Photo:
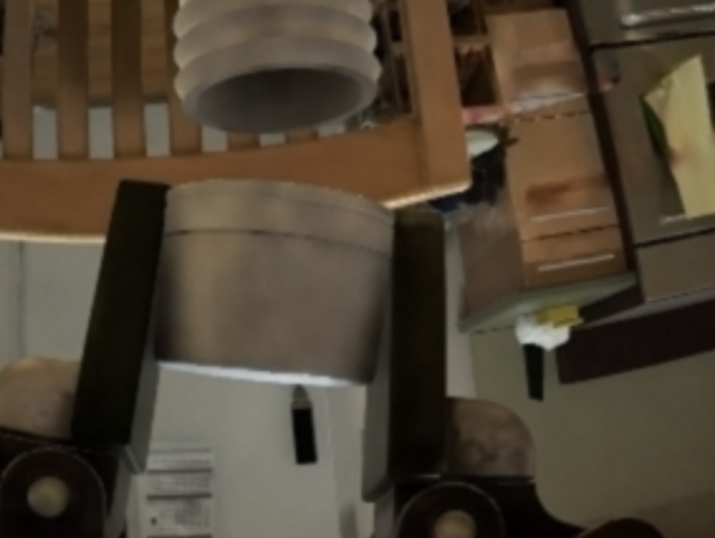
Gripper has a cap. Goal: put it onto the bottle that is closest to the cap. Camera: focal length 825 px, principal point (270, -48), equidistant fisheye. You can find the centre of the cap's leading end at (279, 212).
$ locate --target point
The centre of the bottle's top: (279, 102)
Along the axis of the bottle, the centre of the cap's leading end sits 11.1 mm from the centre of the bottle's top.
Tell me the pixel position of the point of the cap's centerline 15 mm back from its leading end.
(269, 317)
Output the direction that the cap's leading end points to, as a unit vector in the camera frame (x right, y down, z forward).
[0.10, -0.85, 0.52]
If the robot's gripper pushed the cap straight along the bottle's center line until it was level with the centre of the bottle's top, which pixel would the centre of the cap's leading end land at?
(273, 138)
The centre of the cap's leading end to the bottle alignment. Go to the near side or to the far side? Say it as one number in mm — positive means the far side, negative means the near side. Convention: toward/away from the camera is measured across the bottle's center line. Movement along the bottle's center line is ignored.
-14
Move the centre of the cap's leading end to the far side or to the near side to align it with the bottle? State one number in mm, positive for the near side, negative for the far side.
14
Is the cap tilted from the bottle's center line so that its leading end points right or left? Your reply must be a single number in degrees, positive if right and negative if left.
10
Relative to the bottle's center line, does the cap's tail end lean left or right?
left
